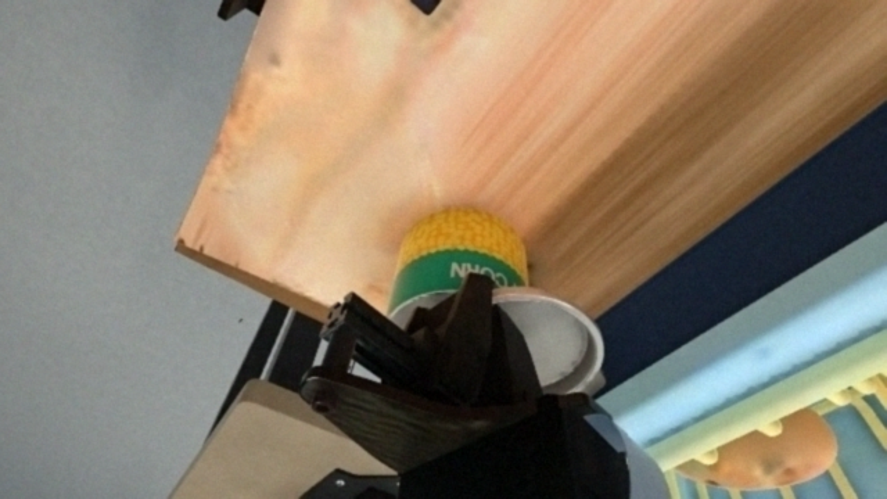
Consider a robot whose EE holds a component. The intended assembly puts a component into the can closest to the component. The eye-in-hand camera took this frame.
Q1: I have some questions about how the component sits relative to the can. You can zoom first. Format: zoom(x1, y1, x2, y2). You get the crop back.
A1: zoom(380, 70, 800, 490)
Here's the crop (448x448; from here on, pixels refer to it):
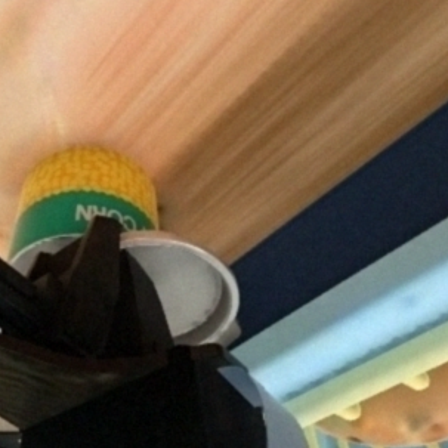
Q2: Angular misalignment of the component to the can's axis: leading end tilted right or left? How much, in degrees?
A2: 1° left
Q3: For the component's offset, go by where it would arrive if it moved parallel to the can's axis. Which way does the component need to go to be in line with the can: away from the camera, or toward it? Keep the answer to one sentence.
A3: It needs to go away from the camera.
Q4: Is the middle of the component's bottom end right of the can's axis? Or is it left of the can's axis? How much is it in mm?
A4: 22.8 mm right
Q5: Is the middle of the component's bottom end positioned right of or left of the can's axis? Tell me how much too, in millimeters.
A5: 22.8 mm right
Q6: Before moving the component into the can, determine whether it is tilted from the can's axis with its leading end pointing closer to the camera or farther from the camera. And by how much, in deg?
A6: 4° farther
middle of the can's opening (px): (81, 292)
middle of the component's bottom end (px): (144, 288)
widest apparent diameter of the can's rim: 154 px
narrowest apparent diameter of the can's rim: 100 px
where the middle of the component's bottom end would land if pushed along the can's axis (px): (144, 280)
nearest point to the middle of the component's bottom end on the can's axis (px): (81, 299)
